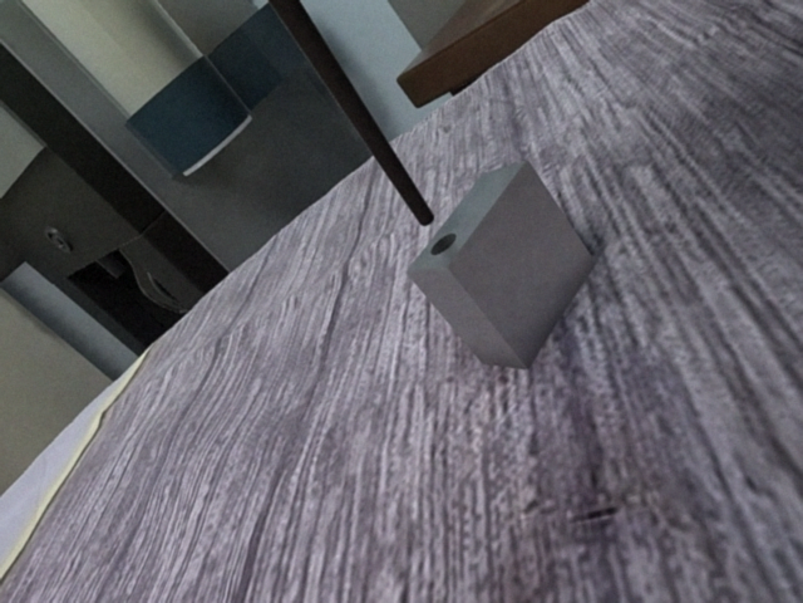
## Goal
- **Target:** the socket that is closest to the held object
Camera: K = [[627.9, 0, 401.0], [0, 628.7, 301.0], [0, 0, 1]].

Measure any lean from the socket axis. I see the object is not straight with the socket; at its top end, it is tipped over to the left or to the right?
It is tipped to the right.
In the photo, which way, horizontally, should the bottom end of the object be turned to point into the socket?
Right
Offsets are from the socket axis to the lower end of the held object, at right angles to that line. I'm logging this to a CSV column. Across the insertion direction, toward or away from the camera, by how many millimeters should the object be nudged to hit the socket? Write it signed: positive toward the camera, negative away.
3
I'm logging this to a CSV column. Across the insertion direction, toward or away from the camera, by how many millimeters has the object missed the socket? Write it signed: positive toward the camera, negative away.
-3
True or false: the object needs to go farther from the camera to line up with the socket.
False
